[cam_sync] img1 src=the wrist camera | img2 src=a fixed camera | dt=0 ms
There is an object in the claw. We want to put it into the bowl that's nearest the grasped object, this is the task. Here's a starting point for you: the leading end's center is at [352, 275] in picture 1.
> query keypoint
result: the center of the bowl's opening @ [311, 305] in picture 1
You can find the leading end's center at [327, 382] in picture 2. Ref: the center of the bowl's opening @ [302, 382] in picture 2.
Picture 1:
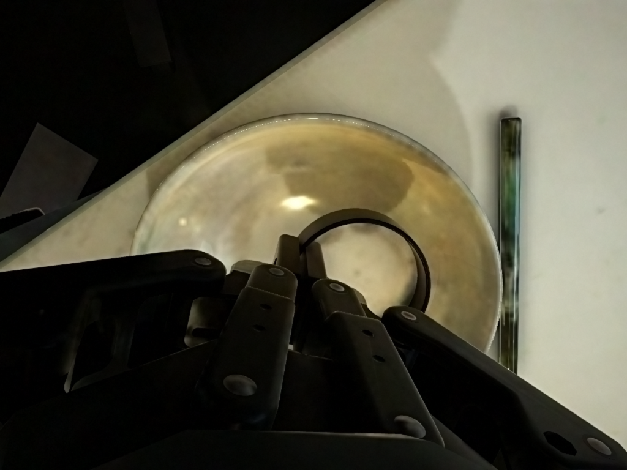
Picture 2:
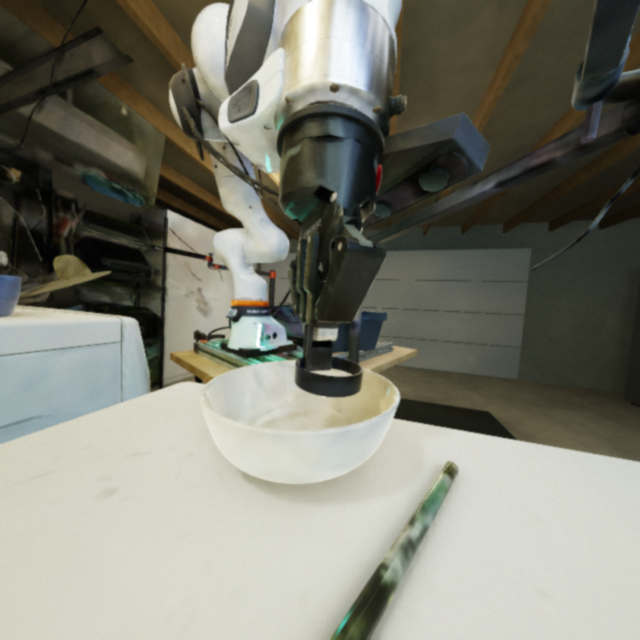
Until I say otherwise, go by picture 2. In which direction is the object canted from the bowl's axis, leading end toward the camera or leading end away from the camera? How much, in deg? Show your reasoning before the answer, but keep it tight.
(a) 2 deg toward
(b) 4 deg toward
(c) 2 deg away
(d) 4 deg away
If it were straight, the object would be seen about 71° from end-on
It's seen about 69° from end-on
Its back end leans 71 - 69 = 2° toward the camera, so its leading end points away from the camera
Answer: c
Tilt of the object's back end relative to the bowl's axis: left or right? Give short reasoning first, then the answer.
Leading end at [327, 382]
10 mm back along its center line: [329, 370]
If it were straight, that would be at [328, 369]
The difference has a component of 0.7 px right
At about 1.34 px/mm, that's 0.7 / 1.34 = 0.5 mm
Its back end leans asin(0.5 / 10) = 3° that way, so its leading end points left
Answer: right
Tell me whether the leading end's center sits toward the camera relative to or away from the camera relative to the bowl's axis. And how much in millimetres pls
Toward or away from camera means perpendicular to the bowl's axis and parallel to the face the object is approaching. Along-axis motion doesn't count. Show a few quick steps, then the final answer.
Picture 2: leading end at [327, 382], bowl at [302, 382]
Picture 1: leading end at [352, 275], bowl at [311, 305]
Let g be the gap along the axis, d the offset away from picture 2's camera, and s the offset to the right in picture 2
s ≈ 19.3 mm
In picture 2 it looks 0.5 mm out along the axis: 0.94 g + 0.33 d - 0.02 s = 0.5
In picture 1 it looks 15.1 mm across the axis (right is positive): -0.76 d + 0.65 s = 15.1
Solving: g = 2.1 mm, d = -3.4 mm
Answer: toward, 3.4 mm
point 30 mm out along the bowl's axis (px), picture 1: [313, 346]
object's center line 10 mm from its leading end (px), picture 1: [356, 285]
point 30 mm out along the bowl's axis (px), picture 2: [304, 344]
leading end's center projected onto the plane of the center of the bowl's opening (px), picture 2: [327, 385]
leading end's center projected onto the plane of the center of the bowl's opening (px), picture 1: [351, 273]
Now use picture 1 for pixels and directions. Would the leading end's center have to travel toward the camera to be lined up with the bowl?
no
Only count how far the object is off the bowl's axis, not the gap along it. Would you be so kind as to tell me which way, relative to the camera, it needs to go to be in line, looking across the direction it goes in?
Away from the camera
